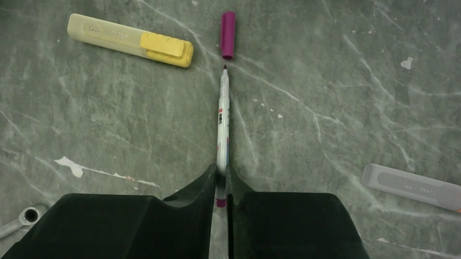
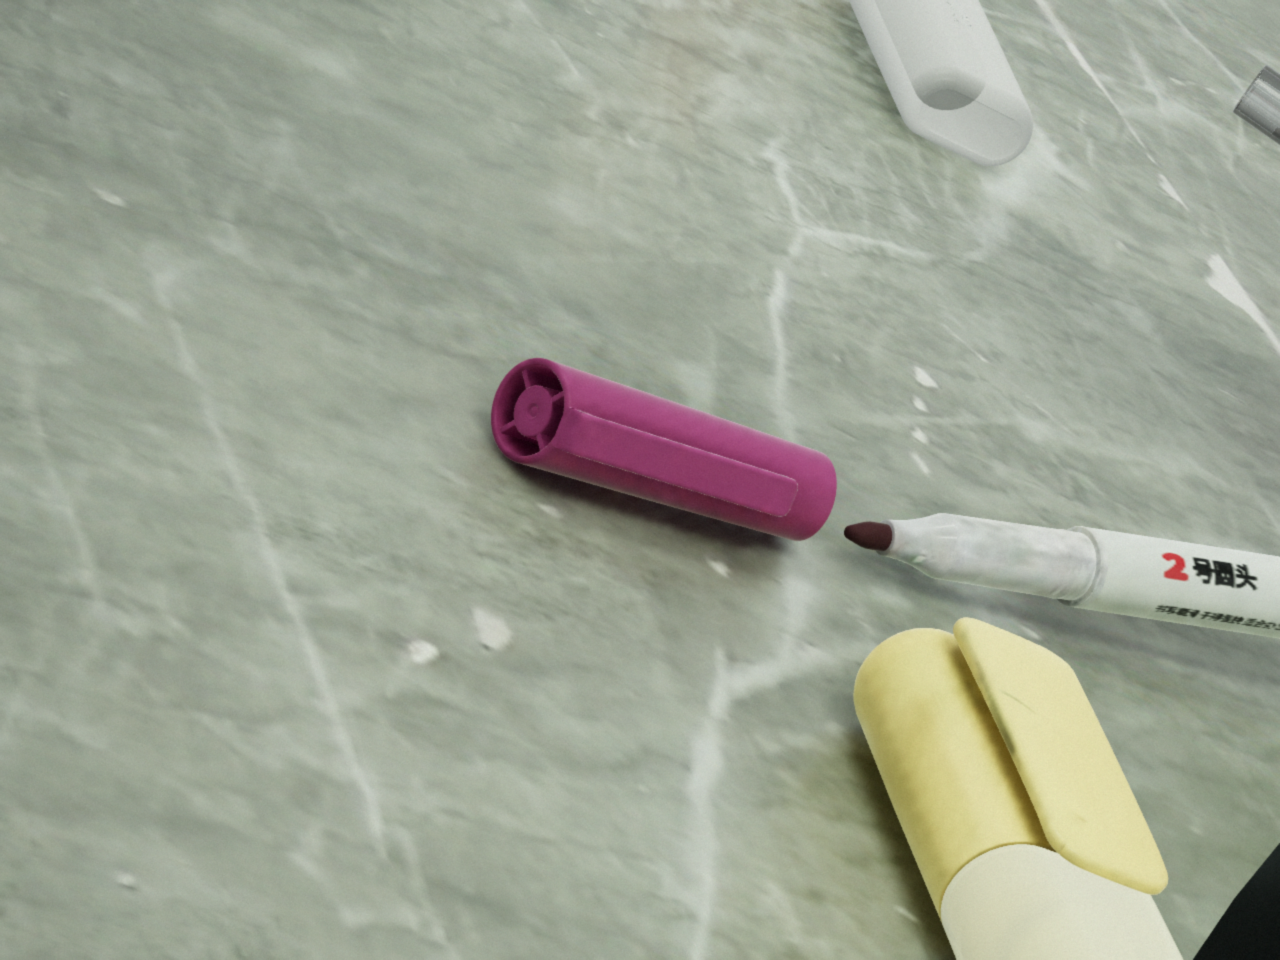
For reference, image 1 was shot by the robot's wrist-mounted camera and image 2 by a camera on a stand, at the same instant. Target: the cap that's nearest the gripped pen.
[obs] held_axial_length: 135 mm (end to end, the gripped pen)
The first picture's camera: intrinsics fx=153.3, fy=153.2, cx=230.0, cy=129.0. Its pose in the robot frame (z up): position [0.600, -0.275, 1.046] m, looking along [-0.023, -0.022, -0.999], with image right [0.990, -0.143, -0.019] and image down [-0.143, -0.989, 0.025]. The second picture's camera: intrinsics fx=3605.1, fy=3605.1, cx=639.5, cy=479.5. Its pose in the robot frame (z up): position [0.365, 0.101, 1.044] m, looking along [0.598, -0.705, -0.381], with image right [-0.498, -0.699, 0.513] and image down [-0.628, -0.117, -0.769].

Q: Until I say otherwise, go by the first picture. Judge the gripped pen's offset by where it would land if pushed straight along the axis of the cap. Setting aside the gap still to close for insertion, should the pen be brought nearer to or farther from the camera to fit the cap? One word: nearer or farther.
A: nearer
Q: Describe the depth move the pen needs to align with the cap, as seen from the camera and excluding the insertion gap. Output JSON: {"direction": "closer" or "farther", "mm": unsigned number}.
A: {"direction": "closer", "mm": 2.0}
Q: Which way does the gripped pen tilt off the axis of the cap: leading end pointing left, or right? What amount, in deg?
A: Left, 1°
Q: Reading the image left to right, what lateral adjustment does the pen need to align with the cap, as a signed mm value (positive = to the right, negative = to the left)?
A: +2.0 mm
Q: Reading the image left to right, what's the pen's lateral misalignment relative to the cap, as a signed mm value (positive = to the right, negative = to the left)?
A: -2.0 mm
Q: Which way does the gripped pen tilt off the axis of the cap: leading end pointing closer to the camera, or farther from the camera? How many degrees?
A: Farther, 7°
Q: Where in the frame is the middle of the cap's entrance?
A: [227, 57]
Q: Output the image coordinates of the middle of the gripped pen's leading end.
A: [225, 64]
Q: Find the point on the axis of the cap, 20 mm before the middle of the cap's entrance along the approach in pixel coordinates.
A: [226, 78]
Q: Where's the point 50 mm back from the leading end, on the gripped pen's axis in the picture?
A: [223, 114]
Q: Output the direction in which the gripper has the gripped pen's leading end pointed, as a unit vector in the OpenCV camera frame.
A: [0.02, -1.00, 0.09]
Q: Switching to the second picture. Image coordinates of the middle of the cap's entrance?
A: [806, 496]
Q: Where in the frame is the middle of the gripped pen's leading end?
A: [845, 531]
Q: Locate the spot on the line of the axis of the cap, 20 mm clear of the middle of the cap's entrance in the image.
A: [932, 535]
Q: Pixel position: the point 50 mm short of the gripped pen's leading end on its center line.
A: [1164, 580]
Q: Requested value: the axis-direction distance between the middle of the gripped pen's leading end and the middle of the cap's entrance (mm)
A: 6.3 mm
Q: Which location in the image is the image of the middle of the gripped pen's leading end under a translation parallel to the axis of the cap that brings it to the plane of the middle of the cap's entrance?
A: [805, 519]
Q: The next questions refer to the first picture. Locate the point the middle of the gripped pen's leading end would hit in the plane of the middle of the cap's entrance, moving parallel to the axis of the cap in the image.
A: [225, 58]
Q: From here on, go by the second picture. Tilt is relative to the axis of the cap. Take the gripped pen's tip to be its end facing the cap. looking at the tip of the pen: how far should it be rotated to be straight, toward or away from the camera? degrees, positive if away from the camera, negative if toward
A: -2°
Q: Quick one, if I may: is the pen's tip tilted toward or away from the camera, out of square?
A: Away
